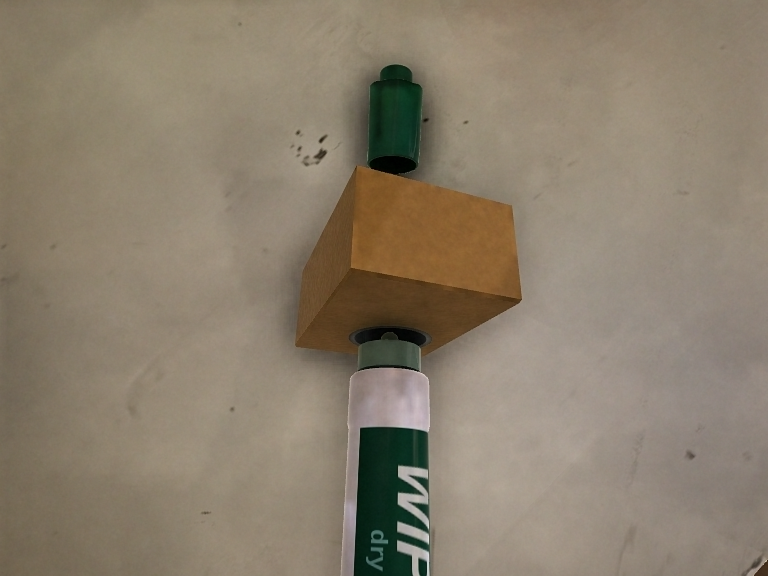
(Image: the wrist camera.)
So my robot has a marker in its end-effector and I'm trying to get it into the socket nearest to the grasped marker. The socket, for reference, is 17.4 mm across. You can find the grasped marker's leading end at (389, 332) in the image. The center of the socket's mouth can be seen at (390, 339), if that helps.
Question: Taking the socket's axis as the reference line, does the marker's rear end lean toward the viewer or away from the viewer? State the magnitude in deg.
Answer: 1° toward
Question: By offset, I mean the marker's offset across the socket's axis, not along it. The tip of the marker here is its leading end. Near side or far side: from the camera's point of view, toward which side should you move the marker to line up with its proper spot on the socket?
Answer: Far side
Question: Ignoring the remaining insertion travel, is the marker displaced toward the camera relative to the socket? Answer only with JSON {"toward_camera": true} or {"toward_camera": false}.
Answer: {"toward_camera": true}
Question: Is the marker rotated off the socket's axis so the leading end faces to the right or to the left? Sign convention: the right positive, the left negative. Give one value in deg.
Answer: 0
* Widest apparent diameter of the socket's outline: 72 px
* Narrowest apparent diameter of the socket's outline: 22 px
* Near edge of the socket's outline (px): (390, 327)
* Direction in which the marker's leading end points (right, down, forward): [0.02, -0.91, 0.42]
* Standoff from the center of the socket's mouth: 1.3 mm
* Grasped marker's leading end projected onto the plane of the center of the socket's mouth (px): (389, 326)
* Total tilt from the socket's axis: 1°
